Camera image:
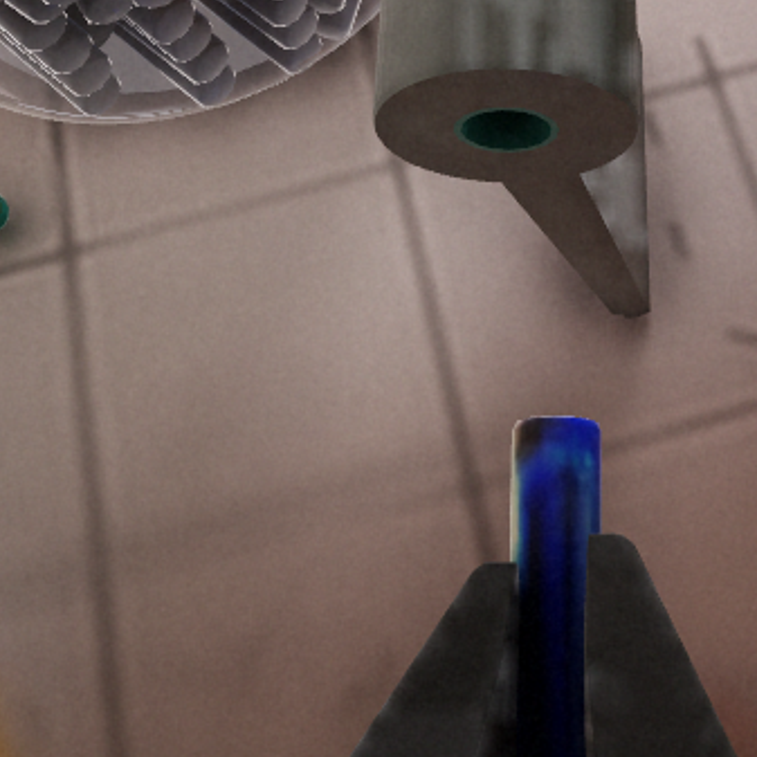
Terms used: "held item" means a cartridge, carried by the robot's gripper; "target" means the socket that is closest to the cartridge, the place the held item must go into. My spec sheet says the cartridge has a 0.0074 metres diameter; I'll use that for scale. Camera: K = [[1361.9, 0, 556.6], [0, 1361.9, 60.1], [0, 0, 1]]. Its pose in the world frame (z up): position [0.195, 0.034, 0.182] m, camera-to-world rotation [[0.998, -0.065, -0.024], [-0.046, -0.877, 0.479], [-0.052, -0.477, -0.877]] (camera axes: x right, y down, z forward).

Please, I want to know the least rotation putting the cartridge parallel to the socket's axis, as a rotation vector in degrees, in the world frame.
[-6, 0, 1]
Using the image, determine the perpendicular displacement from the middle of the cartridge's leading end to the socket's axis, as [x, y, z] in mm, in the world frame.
[-5.4, 0.3, -7.1]
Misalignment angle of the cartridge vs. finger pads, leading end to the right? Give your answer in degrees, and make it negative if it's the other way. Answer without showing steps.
0
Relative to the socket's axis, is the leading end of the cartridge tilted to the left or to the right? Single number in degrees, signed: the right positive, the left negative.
0
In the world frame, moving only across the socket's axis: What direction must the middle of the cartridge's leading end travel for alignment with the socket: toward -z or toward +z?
-z
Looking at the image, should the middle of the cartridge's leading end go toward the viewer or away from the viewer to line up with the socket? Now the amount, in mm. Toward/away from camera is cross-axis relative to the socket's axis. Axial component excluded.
Away, 7.4 mm
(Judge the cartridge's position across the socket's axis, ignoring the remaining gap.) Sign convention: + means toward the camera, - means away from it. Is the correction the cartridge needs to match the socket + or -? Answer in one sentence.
The correction is -.
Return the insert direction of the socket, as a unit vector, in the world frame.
[0.05, 1.00, 0.00]
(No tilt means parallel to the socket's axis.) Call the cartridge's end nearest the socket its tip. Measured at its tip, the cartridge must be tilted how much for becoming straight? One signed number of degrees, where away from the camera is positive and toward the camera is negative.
+6°
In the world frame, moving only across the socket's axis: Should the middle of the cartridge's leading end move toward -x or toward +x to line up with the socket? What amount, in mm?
-x, 5.4 mm
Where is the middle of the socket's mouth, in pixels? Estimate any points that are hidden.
(506, 130)
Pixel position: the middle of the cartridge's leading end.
(556, 420)
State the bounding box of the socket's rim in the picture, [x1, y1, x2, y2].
[460, 110, 552, 149]
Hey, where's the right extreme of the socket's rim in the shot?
(552, 131)
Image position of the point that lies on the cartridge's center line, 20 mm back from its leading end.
(555, 682)
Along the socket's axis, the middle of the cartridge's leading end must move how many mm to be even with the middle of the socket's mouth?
30.5 mm
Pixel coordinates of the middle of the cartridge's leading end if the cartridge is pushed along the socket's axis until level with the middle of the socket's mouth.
(557, 97)
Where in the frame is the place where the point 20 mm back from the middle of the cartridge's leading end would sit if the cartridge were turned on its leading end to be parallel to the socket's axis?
(556, 682)
